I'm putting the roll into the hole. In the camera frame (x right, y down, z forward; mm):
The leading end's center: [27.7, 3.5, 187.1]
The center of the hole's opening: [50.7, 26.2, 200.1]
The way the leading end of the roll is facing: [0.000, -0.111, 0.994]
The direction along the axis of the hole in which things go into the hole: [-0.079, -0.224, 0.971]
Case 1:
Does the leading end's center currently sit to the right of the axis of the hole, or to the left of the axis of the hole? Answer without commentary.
left
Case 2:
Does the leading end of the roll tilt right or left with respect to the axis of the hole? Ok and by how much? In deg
right, 4.5 degrees
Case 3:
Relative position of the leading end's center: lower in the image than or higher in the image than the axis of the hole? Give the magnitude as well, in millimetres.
higher, 25.0 mm
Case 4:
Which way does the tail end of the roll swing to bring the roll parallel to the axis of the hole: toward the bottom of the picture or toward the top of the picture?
down
